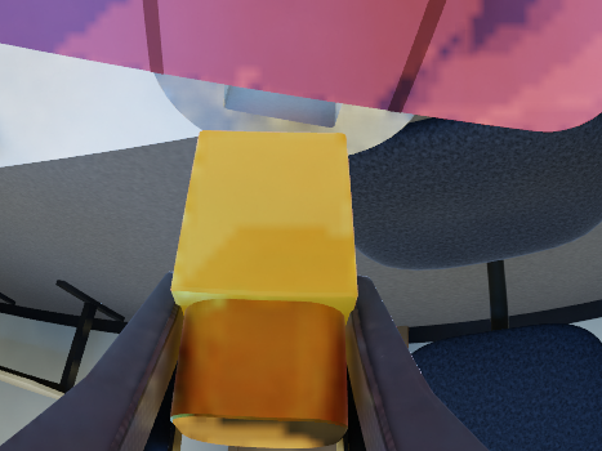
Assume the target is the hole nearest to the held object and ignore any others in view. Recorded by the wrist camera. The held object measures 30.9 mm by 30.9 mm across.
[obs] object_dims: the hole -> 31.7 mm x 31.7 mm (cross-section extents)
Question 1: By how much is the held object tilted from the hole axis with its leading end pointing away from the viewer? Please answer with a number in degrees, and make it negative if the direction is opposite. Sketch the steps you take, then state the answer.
If it were straight, the held object would be seen about 59° from end-on
It's seen about 51° from end-on
Its back end leans 59 - 51 = 8° toward the viewer, so its leading end points away from the viewer
Final answer: 8
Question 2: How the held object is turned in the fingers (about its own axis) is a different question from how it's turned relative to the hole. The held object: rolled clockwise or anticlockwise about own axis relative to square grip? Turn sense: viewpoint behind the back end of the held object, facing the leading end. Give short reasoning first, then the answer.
Across its leading end, its midline runs from (205, 174) to (340, 178)
Square in the fingers, that would run from (205, 173) to (340, 179)
So it's rolled about 2° anticlockwise
Final answer: anticlockwise
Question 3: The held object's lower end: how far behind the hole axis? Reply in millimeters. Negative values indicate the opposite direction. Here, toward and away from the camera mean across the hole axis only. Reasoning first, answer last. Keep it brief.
Leading end at (273, 177), hole at (285, 81)
Gap along the axis ≈ 27.6 mm
Pushed straight in, it lands at (287, 87)
Its miss has a component of 5.7 px away from the viewer
Scale that way ≈ 2.56 px/mm
Offset = 5.7 / 2.56 = 2.2 mm
Final answer: 2.2
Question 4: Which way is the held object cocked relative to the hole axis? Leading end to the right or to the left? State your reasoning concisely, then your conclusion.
Leading end at (273, 177)
50 mm back along its center line: (261, 393)
If it were straight, that would be at (234, 396)
The difference has a component of 25.0 px to the right
At about 5.62 px/mm, that's 25.0 / 5.62 = 4.4 mm
Its back end leans asin(4.4 / 50) = 5° that way, so its leading end points to the left
Final answer: left
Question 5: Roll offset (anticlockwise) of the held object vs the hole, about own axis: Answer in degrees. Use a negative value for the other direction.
8
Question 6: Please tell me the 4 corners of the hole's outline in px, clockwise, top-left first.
(228, 25), (360, 49), (333, 128), (223, 108)
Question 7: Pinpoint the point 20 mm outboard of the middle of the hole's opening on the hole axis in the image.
(275, 144)
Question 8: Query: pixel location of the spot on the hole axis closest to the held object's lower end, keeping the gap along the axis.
(270, 171)
